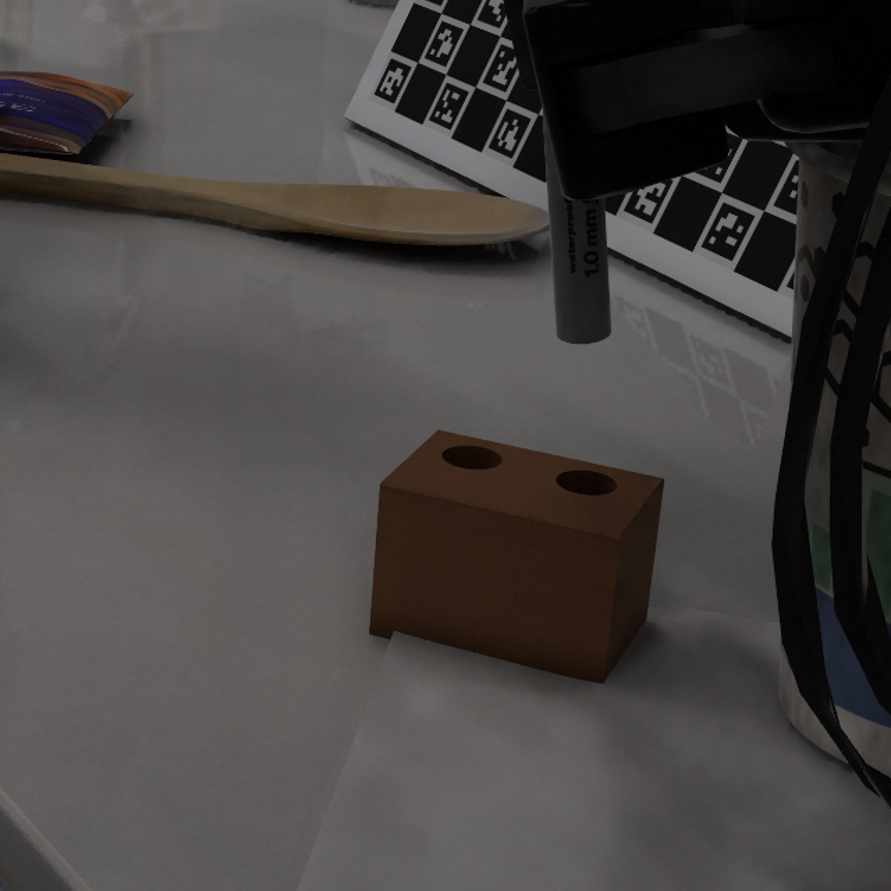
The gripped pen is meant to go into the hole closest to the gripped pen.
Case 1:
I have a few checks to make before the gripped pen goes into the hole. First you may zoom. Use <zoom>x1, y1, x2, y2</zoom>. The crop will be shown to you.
<zoom>410, 100, 810, 500</zoom>
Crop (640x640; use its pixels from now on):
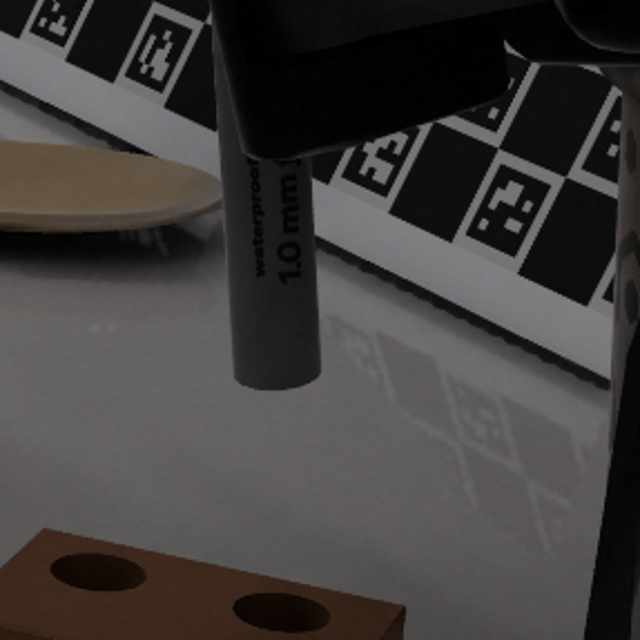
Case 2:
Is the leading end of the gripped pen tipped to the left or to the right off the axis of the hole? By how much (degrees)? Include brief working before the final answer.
Leading end at [277, 371]
20 mm back along its center line: [268, 221]
If it were straight, that would be at [294, 215]
The difference has a component of 24.7 px to the left
At about 8.29 px/mm, that's 24.7 / 8.29 = 3.0 mm
Its top leans asin(3.0 / 20) = 9° that way, so its leading end points to the right
Answer: 9° right
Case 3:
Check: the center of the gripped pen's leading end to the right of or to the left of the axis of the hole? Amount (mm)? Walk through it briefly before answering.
Leading end at [277, 371], hole at [281, 612]
Gap along the axis ≈ 31.3 mm
Pushed straight in, it lands at [251, 603]
Its miss has a component of 31.0 px to the left
Scale that way ≈ 7.91 px/mm
Offset = 31.0 / 7.91 = 3.9 mm
Answer: 3.9 mm left
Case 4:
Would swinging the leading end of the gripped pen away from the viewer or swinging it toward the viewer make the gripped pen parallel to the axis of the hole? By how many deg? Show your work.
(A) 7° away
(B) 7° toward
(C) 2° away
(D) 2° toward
If it were straight, the gripped pen would be seen about 71° from end-on
It's seen about 64° from end-on
Its top leans 71 - 64 = 7° toward the viewer, so its leading end points away from the viewer
Answer: B
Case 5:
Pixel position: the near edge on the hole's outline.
[279, 631]
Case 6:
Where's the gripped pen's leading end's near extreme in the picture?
[275, 390]
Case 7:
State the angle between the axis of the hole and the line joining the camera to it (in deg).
67
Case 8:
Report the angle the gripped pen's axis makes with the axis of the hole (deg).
11
